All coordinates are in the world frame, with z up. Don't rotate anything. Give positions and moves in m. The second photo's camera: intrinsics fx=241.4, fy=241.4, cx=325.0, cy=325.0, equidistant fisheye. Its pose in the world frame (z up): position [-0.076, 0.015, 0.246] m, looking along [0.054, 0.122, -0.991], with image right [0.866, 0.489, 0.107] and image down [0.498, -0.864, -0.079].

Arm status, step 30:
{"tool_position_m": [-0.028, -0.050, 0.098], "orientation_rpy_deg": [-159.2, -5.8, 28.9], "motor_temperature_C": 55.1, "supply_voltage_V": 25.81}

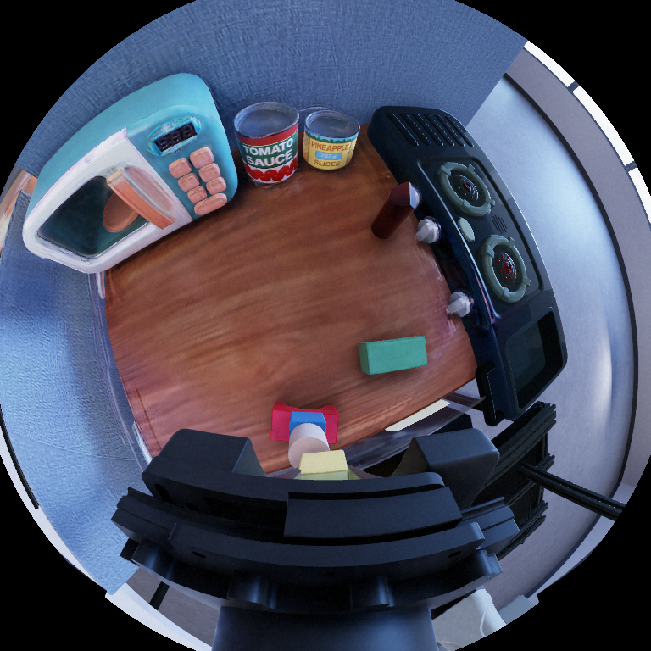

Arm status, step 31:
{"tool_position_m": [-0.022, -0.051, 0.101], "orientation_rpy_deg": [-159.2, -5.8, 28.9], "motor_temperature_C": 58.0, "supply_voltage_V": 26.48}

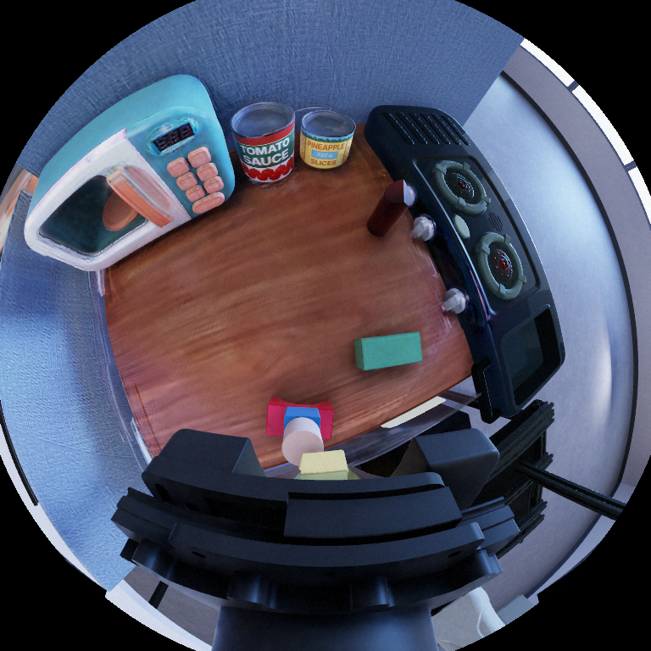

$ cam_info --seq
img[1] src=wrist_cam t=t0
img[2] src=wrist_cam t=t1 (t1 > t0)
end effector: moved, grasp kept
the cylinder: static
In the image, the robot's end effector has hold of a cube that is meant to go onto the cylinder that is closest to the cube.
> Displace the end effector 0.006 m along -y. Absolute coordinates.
[-0.022, -0.057, 0.101]
